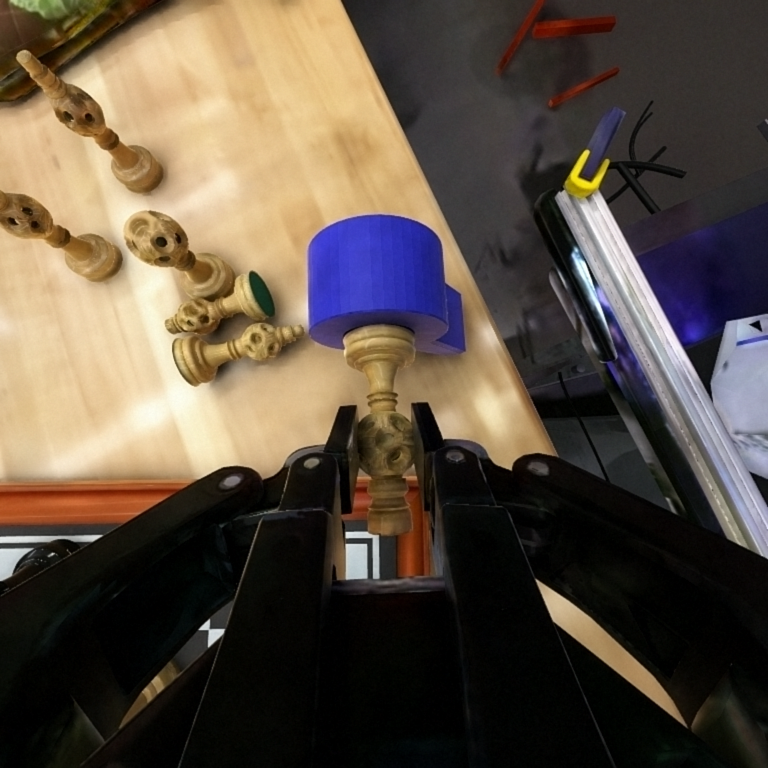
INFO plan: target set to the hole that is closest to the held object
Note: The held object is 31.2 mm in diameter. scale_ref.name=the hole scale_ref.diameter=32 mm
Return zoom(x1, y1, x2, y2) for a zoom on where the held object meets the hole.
zoom(200, 240, 510, 550)
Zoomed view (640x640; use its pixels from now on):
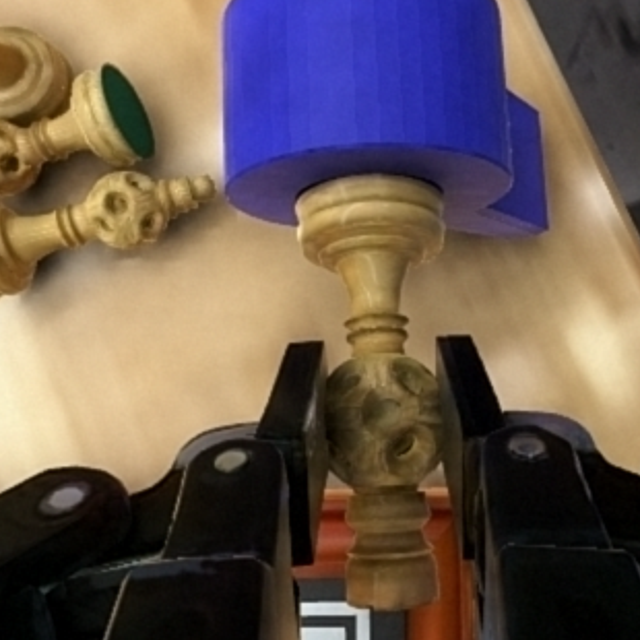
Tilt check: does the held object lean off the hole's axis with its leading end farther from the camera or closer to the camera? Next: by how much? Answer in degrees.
9° farther
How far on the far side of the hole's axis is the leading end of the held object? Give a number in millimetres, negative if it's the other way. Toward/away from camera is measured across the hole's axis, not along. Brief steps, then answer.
Leading end at (370, 209), hole at (369, 197)
Gap along the axis ≈ 3.7 mm
Pushed straight in, it lands at (369, 191)
Its miss has a component of 5.6 px closer to the camera
Scale that way ≈ 1.35 px/mm
Offset = 5.6 / 1.35 = 4.1 mm
Answer: -4.1
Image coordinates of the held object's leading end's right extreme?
(444, 205)
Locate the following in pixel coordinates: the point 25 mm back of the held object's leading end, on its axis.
(376, 324)
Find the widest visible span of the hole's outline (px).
148
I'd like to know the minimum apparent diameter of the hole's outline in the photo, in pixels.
42
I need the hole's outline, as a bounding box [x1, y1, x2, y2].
[295, 173, 443, 216]
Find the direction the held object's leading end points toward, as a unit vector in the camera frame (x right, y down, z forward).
[-0.05, -0.96, 0.28]
